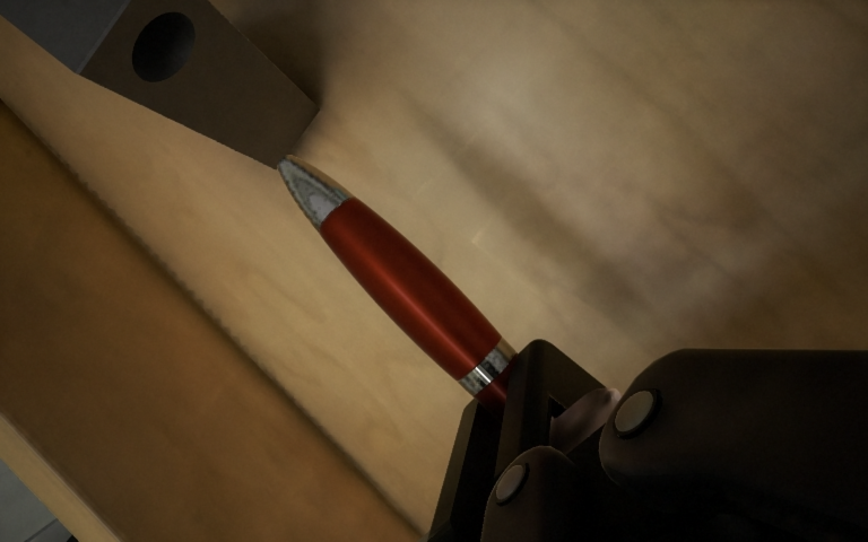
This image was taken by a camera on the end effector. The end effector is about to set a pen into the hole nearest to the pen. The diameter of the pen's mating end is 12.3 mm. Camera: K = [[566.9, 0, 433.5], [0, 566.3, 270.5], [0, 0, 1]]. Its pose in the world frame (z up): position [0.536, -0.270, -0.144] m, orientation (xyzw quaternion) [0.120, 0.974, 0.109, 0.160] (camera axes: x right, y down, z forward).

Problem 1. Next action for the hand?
Tilt the pen's tail end 8° toward the top of the picture, pivoting on its leading end. Move the pen 3.3 mm toward the top of the picture. Then slide it straight in.
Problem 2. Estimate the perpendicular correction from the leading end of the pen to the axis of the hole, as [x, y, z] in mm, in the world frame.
[-2.4, -2.0, -1.0]
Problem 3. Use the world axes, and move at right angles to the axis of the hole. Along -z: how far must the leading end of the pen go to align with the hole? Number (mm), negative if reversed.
1.0
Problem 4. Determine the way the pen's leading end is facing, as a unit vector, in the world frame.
[0.53, -0.85, -0.05]
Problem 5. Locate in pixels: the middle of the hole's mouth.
[164, 48]
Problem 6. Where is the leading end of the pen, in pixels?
[283, 160]
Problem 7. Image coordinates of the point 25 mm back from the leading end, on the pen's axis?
[373, 253]
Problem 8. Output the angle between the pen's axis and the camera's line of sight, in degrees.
68
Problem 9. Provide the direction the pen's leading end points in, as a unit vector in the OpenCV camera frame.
[-0.70, -0.71, 0.08]
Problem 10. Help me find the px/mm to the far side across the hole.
3.5
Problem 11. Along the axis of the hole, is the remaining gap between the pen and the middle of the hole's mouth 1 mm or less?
No
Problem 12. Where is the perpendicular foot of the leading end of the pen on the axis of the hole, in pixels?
[293, 146]
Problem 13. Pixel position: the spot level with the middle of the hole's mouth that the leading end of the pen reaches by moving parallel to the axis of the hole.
[155, 61]
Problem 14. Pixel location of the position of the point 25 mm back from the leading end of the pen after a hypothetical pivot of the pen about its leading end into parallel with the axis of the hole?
[385, 239]
